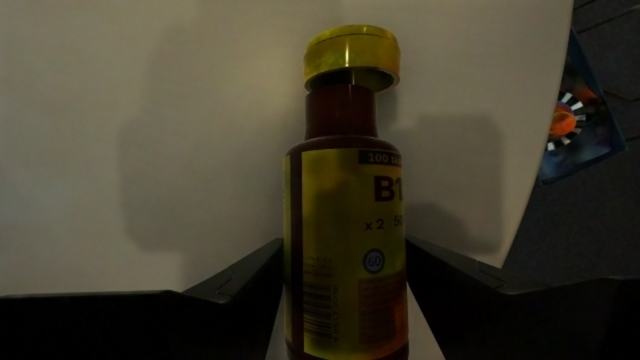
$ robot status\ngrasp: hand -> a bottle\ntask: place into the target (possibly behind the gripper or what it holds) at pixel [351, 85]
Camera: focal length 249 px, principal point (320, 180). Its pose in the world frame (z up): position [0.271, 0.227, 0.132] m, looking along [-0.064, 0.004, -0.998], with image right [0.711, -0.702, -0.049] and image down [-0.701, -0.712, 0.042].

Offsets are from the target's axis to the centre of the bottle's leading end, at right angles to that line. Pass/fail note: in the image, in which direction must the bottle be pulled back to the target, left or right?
Right
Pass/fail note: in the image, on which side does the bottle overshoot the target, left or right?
Left
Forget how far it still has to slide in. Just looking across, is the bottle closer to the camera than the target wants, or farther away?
farther away
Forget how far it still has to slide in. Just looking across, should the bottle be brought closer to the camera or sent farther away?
closer
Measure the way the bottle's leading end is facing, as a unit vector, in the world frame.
[0.68, 0.72, -0.11]
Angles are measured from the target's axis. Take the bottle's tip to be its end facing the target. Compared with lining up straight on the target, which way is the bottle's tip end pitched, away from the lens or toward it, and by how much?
Away from the lens, 7°
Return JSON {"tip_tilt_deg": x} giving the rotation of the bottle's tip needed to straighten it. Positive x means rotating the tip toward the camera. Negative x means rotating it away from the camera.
{"tip_tilt_deg": 7}
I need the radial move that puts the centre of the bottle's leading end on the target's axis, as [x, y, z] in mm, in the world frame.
[3.4, -3.2, 3.6]
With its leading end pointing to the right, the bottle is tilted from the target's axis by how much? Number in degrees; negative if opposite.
0
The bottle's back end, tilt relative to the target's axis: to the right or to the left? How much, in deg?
0°
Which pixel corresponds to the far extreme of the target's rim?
(350, 97)
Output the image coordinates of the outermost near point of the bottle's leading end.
(338, 84)
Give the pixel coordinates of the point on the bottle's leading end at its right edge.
(376, 98)
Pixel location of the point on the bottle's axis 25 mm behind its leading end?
(341, 156)
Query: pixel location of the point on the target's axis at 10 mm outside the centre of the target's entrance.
(351, 109)
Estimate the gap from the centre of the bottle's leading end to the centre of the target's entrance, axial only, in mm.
5.0
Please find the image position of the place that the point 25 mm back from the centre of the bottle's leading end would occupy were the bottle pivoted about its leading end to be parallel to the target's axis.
(341, 157)
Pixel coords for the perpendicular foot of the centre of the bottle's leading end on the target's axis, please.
(351, 97)
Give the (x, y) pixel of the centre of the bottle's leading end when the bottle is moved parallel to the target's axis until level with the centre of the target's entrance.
(339, 88)
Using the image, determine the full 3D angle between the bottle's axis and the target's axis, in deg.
7
